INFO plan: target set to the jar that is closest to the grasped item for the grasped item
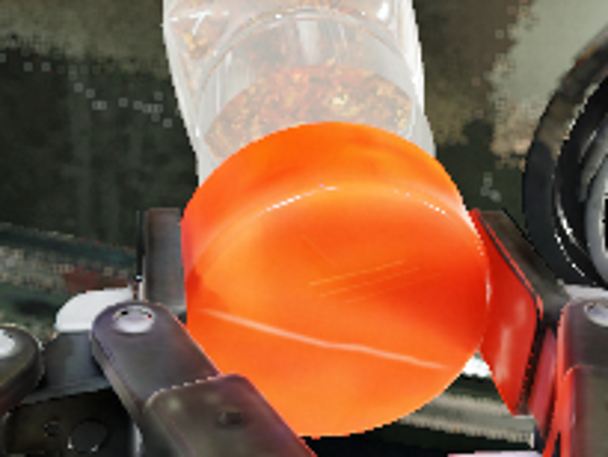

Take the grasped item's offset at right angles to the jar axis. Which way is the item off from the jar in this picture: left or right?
left

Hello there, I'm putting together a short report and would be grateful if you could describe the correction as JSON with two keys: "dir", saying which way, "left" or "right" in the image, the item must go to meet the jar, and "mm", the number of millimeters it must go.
{"dir": "right", "mm": 2.0}

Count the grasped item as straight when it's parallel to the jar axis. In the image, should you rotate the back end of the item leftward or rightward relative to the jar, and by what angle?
Leftward, 3°

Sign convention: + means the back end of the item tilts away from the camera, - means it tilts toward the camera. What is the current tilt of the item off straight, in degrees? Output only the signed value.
-5

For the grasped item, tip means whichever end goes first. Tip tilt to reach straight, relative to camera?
5° toward the camera.

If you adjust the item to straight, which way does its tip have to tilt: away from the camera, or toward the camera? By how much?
Toward the camera, 5 degrees
